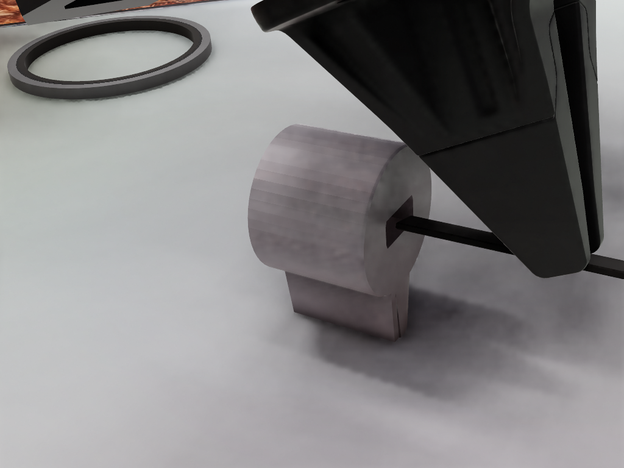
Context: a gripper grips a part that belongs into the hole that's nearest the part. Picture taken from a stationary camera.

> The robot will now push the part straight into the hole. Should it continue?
No. Roll the part 18° counterclockwise, as seen from its back end. Then slide it straight in.

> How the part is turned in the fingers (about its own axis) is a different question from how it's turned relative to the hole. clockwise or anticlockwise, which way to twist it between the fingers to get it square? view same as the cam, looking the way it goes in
anticlockwise

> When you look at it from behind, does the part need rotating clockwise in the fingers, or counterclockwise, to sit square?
counterclockwise

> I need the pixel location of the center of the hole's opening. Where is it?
[399, 221]

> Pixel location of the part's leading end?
[402, 221]

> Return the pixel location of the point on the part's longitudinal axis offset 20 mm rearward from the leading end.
[487, 240]

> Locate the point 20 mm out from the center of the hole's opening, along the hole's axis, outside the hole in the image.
[483, 240]

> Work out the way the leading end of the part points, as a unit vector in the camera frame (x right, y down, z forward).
[-0.87, -0.21, 0.45]

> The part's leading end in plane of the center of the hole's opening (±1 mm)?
Yes

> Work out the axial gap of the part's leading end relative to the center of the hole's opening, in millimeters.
1 mm

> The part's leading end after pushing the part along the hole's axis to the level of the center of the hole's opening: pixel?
[399, 221]

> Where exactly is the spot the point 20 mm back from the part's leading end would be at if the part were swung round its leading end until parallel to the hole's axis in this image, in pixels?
[486, 240]
